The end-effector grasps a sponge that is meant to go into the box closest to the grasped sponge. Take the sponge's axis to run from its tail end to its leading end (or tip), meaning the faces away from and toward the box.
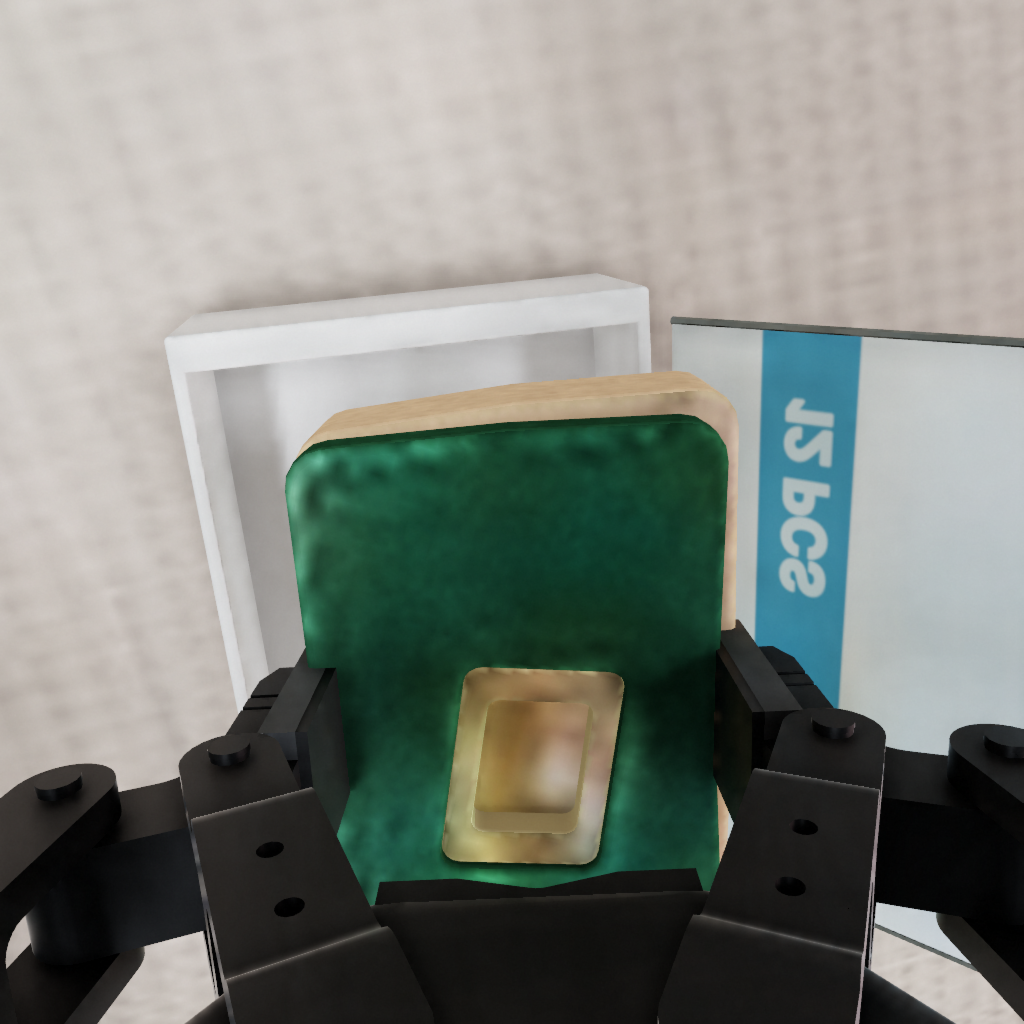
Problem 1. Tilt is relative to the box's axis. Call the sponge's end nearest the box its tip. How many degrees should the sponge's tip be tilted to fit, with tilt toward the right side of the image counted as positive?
-9°
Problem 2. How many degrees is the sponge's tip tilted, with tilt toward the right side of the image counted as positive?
9°
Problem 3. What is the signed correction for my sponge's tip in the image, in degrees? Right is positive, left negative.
-9°
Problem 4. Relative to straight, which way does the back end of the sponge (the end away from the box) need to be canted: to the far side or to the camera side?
Far side
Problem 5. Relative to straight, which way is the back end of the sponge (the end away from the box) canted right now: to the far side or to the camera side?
Camera side
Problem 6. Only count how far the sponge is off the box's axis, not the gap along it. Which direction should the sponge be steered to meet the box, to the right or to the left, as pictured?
It should be steered to the left.
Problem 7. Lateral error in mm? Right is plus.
11 mm
